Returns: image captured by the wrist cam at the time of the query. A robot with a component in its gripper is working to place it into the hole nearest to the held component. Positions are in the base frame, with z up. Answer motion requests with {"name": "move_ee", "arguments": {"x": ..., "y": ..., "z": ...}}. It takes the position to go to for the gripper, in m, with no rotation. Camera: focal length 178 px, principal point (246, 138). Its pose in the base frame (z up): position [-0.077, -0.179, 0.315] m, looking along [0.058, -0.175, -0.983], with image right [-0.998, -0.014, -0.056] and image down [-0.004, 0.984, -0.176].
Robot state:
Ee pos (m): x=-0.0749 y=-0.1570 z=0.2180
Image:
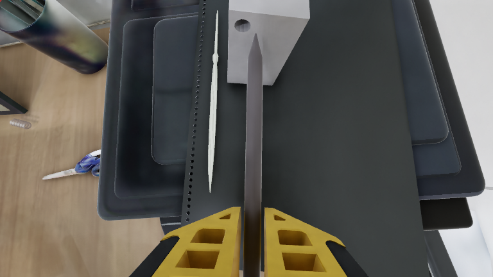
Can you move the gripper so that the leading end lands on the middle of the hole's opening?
{"name": "move_ee", "arguments": {"x": -0.0669, "y": -0.1684, "z": 0.2108}}
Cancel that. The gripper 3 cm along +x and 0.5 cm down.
{"name": "move_ee", "arguments": {"x": -0.0449, "y": -0.1570, "z": 0.2130}}
